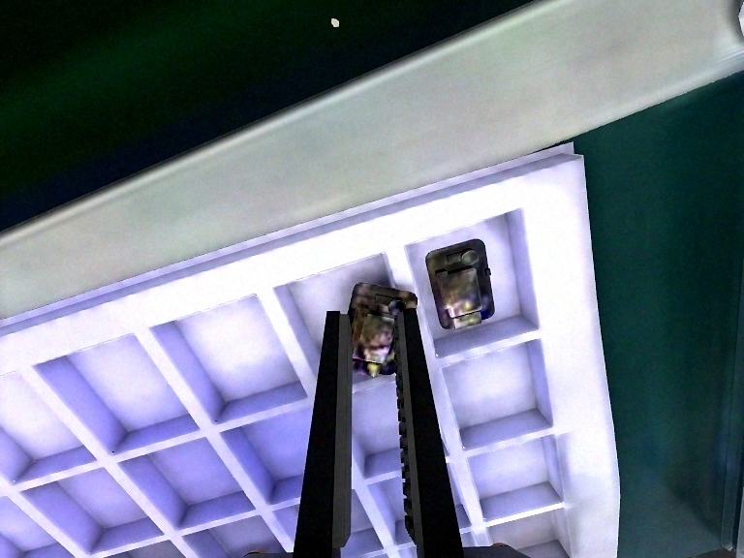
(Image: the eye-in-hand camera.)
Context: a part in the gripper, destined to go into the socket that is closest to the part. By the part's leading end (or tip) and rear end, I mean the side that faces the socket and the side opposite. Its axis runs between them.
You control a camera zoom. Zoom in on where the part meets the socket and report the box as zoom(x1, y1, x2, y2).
zoom(170, 140, 510, 480)
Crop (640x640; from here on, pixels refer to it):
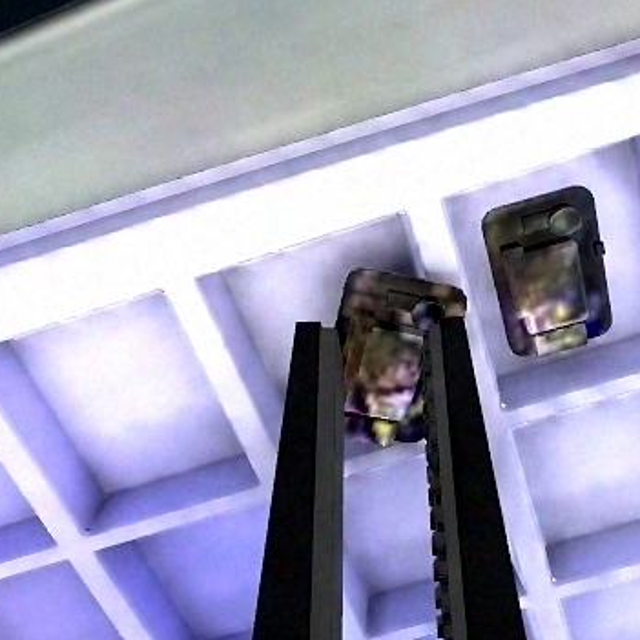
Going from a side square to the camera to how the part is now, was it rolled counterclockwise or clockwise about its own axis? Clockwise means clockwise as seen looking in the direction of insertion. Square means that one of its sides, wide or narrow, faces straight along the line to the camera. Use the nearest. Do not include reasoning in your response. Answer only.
clockwise
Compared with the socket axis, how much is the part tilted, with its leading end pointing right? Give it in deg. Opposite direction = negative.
1
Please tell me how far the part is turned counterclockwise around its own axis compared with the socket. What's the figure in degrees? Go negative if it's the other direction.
-31
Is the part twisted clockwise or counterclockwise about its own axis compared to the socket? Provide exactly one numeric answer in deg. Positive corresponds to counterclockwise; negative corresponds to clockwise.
-31
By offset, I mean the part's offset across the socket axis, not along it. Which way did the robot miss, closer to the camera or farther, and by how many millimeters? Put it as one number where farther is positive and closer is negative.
-0.7 mm
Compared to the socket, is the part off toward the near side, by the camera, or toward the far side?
Toward the near side, 0.7 mm.
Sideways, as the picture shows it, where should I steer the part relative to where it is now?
Further left
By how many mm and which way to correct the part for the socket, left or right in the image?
10.2 mm left
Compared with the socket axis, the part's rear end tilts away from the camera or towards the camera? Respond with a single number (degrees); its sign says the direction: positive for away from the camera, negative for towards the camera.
-1
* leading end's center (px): (388, 358)
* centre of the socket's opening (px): (342, 354)
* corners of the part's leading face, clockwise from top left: (349, 262), (471, 288), (423, 442), (311, 422)
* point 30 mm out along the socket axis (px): (340, 439)
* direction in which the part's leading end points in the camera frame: [-0.04, -0.34, 0.94]
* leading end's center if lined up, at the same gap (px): (342, 364)
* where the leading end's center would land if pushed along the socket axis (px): (387, 349)
